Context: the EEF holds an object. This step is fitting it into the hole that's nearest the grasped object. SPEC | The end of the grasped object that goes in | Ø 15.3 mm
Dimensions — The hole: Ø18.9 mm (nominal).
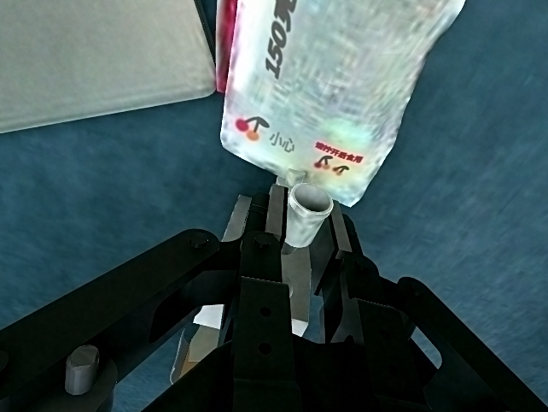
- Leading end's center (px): (295, 235)
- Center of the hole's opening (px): (273, 285)
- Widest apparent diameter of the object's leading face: 35 px
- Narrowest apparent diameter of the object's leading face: 25 px
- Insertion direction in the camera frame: [-0.34, 0.81, 0.48]
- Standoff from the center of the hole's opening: 32 mm
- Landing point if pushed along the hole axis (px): (273, 285)
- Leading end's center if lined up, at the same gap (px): (295, 235)
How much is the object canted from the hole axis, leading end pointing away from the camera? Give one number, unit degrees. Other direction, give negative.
4.8
